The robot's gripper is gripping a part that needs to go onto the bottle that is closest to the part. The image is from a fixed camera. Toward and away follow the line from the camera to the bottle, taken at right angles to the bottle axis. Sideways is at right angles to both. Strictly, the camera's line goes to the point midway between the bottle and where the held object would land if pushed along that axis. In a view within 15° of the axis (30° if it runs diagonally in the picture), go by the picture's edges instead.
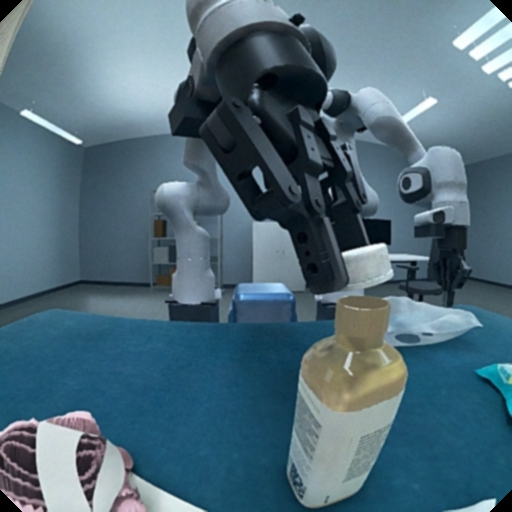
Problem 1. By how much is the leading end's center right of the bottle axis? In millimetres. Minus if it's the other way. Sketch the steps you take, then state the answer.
Leading end at (362,281), bottle at (363,301)
Gap along the axis ≈ 10.7 mm
Pushed straight on, it lands at (361,299)
Its miss has a component of 2.6 px left
Scale that way ≈ 1.67 px/mm
Offset = 2.6 / 1.67 = 1.6 mm
=> -1.6
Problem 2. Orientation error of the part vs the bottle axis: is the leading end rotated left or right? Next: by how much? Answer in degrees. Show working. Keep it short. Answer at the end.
Leading end at (362,281)
10 mm back along its center line: (359,265)
If it were straight, that would be at (363,264)
The difference has a component of 4.5 px left
At about 1.68 px/mm, that's 4.5 / 1.68 = 2.7 mm
Its tail end leans asin(2.7 / 10) = 16° that way, so its leading end points right
=> 16° right
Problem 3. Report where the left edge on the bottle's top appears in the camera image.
(336,299)
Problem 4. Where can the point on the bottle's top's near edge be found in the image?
(362,309)
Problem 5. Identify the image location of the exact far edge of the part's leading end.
(362,275)
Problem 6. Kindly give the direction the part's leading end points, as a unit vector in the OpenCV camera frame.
[0.25, 0.97, -0.02]
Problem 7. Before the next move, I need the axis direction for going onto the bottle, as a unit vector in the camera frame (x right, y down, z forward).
[0.00, 1.00, 0.08]
